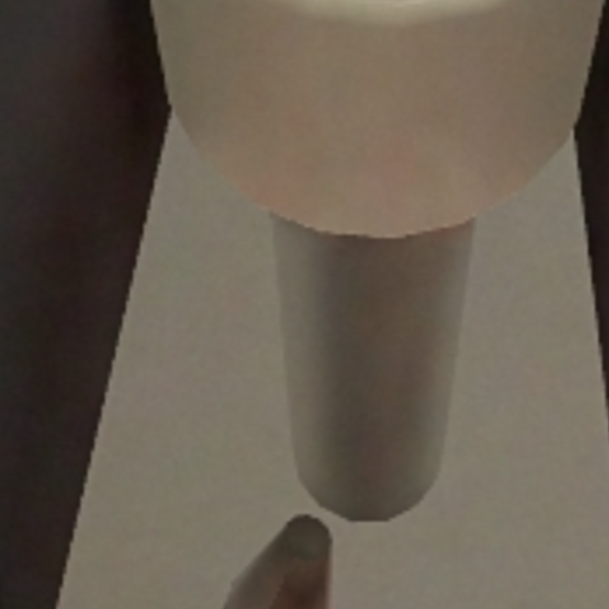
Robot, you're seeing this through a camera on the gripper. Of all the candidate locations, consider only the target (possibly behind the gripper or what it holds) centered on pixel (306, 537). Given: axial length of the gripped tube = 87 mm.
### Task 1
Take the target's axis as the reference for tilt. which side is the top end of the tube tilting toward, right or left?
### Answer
left
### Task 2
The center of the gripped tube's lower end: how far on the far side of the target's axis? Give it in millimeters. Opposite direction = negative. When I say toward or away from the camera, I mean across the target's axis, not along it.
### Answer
6.6
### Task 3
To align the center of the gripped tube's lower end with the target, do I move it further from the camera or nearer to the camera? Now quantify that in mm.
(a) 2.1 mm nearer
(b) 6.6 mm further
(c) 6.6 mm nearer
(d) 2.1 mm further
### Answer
c
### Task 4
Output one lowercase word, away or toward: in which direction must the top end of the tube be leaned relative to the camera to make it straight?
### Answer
away
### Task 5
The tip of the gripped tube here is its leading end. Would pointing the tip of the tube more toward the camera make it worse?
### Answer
No
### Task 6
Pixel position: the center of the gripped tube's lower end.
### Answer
[368, 445]
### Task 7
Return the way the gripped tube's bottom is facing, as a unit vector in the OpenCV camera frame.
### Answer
[-0.05, 0.55, 0.83]
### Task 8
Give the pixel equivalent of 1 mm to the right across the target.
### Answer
12.7
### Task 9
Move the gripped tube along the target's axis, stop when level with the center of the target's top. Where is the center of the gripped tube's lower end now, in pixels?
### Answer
[354, 479]
